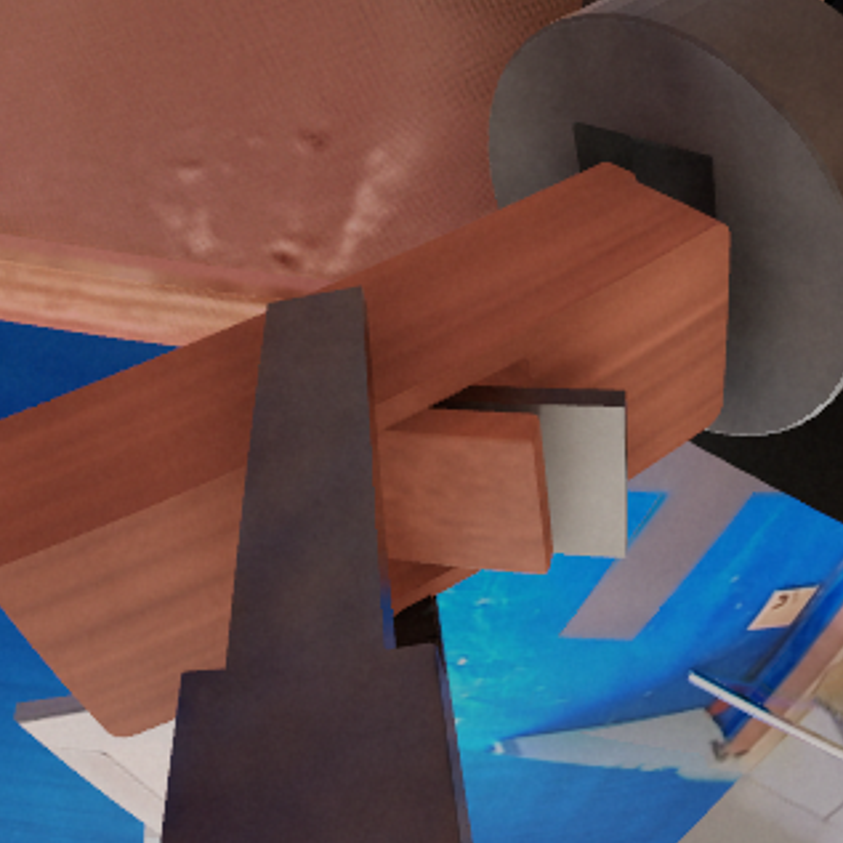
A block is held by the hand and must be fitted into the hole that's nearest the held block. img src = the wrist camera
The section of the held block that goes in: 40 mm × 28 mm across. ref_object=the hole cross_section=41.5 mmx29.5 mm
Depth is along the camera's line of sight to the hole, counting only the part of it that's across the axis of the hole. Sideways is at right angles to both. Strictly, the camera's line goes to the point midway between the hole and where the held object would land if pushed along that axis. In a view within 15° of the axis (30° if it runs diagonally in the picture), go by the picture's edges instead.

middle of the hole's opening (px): (649, 244)
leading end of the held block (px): (666, 289)
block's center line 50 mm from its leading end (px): (407, 430)
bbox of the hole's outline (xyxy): [571, 120, 721, 364]
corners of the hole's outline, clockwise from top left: (571, 120), (712, 156), (721, 364), (599, 311)
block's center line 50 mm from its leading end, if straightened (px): (440, 467)
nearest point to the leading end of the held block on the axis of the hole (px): (632, 258)
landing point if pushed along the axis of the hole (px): (684, 275)
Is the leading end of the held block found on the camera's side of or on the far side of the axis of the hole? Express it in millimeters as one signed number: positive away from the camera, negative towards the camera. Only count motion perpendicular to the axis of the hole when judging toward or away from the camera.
-2
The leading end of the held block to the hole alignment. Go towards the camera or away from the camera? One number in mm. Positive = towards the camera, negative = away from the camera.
-2
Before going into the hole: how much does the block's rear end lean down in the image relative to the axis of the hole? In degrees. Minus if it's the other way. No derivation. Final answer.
-8
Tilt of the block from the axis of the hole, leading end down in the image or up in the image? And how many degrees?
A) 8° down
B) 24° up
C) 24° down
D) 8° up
A
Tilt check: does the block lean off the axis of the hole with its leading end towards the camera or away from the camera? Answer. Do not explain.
towards
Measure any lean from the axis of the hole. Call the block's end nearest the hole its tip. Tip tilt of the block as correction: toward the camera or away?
As correction, the tip should be tilted 4° away from the camera.
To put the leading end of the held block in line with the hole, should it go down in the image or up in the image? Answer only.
up
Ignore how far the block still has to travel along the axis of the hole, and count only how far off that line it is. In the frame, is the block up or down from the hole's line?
It's down from the line in the frame.
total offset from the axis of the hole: 8 mm
